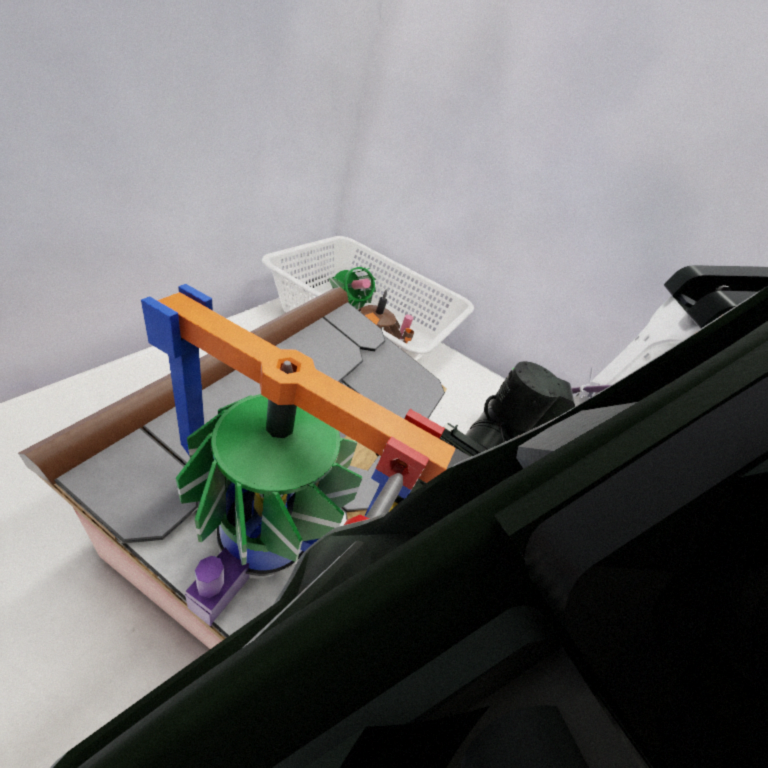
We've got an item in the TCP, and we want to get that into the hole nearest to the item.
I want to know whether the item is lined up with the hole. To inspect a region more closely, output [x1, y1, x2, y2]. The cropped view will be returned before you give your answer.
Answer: [340, 430, 440, 530]
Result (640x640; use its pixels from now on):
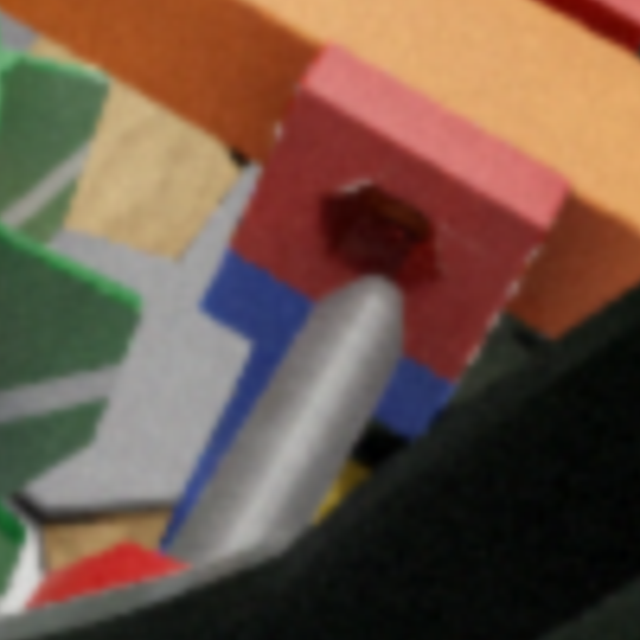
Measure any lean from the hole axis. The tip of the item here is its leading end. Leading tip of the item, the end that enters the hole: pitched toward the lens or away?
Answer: Away
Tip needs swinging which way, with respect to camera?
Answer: Toward the camera.
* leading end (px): [378, 296]
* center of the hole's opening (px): [378, 238]
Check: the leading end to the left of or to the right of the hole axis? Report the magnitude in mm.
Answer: right, 1.8 mm
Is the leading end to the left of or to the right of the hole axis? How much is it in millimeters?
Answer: right, 1.8 mm
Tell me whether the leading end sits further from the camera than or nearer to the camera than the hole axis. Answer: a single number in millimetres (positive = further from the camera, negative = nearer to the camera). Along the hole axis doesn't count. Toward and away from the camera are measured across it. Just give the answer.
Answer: -3.0
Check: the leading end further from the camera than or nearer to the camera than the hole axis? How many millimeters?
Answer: nearer, 3.0 mm
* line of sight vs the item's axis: 40.5 degrees
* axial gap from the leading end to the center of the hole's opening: 6.4 mm
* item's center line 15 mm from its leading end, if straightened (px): [273, 477]
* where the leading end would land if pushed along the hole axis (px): [418, 227]
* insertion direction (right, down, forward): [0.43, -0.50, 0.75]
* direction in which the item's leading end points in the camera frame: [0.36, -0.36, 0.86]
